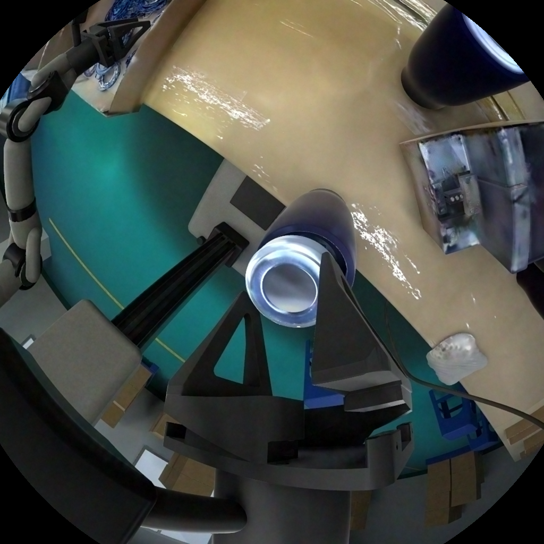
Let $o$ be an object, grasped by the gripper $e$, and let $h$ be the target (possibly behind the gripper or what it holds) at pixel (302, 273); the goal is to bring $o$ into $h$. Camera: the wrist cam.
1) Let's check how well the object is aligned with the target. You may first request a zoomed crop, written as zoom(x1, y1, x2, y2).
zoom(220, 180, 380, 340)
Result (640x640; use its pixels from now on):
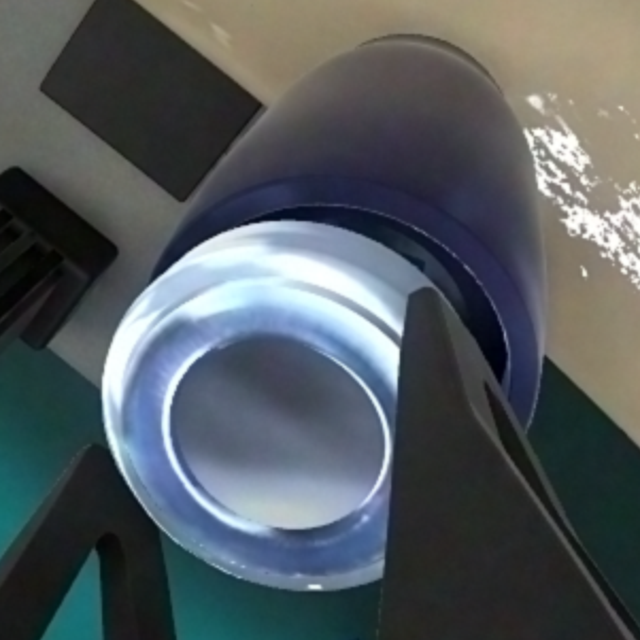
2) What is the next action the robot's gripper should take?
Swing the object's back end 3.7° right and 3.7° farther from the camera, pivoting on its leading end. Shift the object 4 mm right. Then guide it straight in.
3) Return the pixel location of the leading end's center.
[300, 397]
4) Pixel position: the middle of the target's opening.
[331, 375]
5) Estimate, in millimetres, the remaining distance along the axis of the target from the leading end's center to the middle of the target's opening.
9 mm
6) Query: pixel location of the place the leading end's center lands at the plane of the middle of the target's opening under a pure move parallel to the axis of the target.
[311, 368]
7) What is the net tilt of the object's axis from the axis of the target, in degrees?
5.2°
